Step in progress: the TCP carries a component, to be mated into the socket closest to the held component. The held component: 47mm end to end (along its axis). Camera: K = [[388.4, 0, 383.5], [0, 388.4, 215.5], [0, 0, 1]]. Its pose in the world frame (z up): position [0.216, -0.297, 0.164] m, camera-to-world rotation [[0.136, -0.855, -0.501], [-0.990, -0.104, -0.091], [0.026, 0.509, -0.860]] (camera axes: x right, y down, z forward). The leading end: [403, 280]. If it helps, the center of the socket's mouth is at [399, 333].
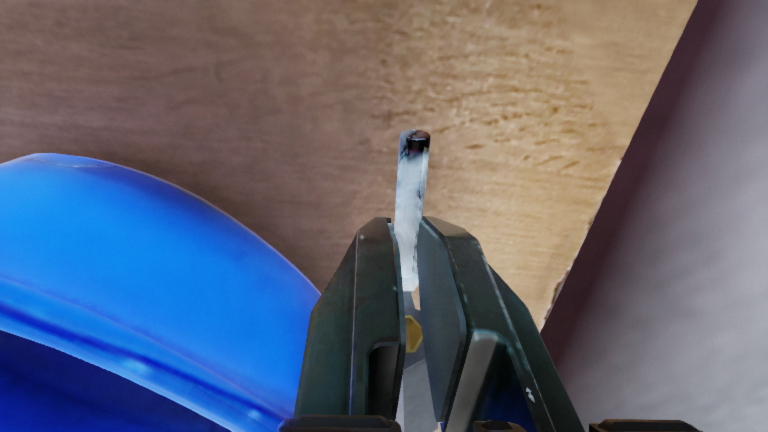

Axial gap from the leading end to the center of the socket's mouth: 22.5 mm

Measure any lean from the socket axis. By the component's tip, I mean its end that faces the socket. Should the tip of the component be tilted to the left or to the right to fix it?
The tip should be tilted to the right.

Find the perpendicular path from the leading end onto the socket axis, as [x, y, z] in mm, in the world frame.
[-0.3, 1.6, 0.3]

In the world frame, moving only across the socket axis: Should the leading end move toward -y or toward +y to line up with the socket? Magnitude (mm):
1.6 mm +y

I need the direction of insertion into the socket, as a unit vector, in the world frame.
[-0.98, -0.18, 0.00]
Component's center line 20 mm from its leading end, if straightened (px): [402, 224]
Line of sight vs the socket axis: 42 degrees
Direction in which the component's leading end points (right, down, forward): [-0.04, 0.85, 0.53]

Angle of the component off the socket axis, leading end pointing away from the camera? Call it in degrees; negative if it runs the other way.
1
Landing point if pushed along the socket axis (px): [404, 332]
